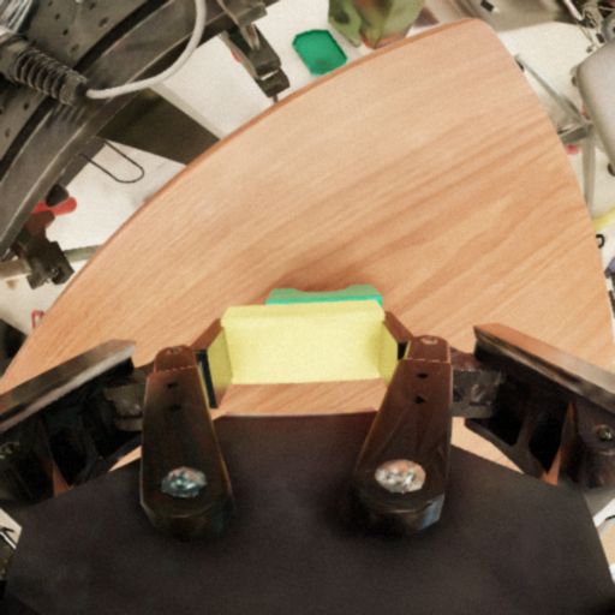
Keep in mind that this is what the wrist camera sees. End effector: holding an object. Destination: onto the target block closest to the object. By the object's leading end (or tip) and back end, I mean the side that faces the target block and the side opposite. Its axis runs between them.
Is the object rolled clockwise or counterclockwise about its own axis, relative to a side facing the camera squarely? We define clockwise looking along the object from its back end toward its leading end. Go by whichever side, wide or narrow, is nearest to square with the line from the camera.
Counterclockwise
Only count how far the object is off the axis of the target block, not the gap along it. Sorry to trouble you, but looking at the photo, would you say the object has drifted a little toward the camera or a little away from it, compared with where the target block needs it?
toward
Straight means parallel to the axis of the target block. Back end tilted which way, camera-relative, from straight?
Away from the camera.
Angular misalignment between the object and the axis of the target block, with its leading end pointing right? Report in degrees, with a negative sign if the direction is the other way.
-1
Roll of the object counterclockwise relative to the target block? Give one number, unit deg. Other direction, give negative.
-1
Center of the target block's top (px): [325, 325]
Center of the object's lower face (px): [303, 334]
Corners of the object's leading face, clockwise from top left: [227, 305], [377, 298], [374, 360], [237, 365]
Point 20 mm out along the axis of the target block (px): [326, 339]
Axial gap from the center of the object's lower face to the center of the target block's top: 33.3 mm
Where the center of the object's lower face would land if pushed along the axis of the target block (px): [305, 311]
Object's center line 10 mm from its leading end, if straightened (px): [303, 343]
